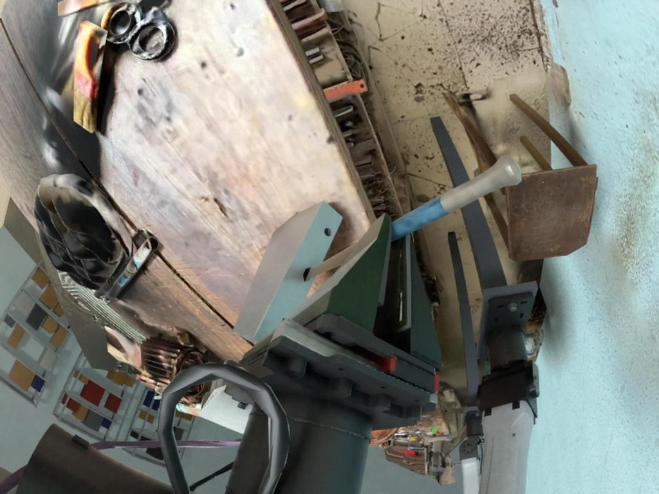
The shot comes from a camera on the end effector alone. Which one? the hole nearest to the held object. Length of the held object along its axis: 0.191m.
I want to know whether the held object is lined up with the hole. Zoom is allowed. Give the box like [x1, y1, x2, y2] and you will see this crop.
[260, 200, 360, 300]
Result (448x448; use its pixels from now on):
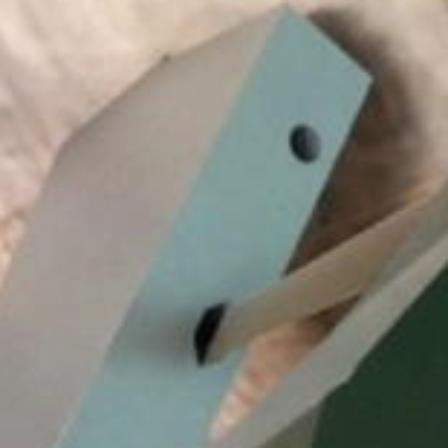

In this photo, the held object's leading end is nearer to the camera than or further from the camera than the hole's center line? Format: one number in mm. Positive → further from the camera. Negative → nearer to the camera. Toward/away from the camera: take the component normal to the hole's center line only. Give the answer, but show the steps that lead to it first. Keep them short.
Leading end at [216, 336], hole at [214, 333]
Gap along the axis ≈ 3.2 mm
Pushed straight in, it lands at [207, 337]
Its miss has a component of 7.8 px nearer to the camera
Scale that way ≈ 4.23 px/mm
Offset = 7.8 / 4.23 = 1.8 mm
Answer: -1.8

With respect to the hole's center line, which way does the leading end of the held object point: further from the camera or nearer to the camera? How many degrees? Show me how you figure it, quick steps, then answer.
If it were straight, the held object would be seen about 34° from end-on
It's seen about 29° from end-on
Its back end leans 34 - 29 = 5° nearer to the camera, so its leading end points further from the camera
Answer: further, 5°

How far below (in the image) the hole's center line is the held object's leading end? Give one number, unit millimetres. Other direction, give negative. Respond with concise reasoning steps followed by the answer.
Leading end at [216, 336], hole at [214, 333]
Gap along the axis ≈ 3.2 mm
Pushed straight in, it lands at [207, 337]
Its miss has a component of 2.8 px toward the bottom of the picture
Scale that way ≈ 5.1 px/mm
Offset = 2.8 / 5.1 = 0.5 mm
Answer: 0.5

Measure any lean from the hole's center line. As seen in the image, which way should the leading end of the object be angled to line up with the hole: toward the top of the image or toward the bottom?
top

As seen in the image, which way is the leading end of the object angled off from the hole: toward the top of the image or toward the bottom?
bottom
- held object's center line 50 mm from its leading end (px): [351, 268]
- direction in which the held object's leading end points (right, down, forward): [-0.50, 0.30, 0.81]
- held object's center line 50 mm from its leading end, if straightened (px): [385, 306]
